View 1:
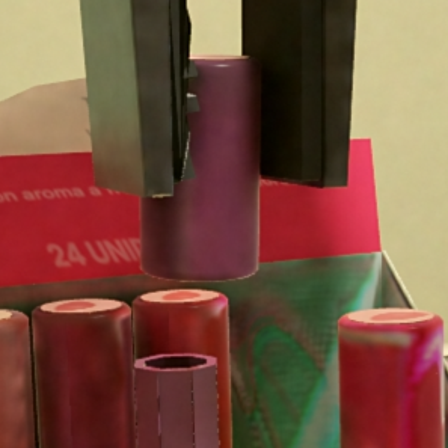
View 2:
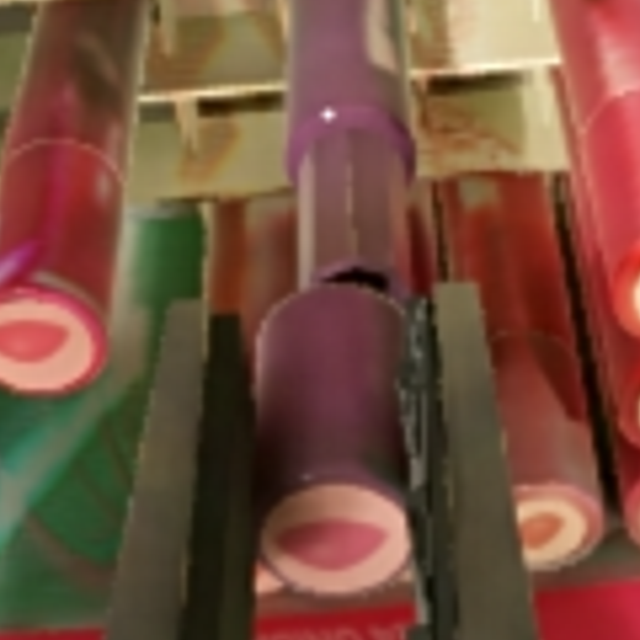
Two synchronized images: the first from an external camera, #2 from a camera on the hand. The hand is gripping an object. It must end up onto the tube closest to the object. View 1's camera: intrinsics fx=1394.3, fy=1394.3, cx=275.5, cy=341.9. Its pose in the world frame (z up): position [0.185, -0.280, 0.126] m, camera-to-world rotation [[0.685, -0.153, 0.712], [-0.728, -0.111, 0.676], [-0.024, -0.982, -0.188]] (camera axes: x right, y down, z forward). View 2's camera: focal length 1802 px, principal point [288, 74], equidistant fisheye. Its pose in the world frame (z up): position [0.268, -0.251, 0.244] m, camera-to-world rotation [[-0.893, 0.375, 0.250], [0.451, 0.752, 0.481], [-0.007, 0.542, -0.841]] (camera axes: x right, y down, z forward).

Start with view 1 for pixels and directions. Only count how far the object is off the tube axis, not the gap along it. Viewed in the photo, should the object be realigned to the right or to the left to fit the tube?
Left

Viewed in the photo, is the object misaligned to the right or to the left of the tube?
Right

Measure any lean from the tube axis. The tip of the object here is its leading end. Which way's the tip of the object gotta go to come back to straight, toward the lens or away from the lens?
Toward

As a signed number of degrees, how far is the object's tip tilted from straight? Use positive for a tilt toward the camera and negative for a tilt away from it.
-4°

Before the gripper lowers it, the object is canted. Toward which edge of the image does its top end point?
Right

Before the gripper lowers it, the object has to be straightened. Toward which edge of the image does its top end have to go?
Left

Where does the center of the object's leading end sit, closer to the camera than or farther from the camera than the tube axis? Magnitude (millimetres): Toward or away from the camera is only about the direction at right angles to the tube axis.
Closer, 4.7 mm
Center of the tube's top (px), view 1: [175, 362]
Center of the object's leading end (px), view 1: [199, 270]
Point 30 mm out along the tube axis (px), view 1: [167, 159]
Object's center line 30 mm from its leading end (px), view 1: [200, 57]
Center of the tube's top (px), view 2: [356, 300]
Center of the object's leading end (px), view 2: [337, 345]
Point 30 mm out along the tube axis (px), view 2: [362, 488]
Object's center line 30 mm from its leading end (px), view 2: [336, 538]
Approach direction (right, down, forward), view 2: [0.01, -0.54, 0.84]
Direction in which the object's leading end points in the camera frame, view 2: [0.03, -0.48, 0.88]
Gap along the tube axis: 14.2 mm
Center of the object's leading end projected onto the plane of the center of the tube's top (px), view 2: [335, 262]
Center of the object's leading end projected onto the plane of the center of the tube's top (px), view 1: [202, 367]
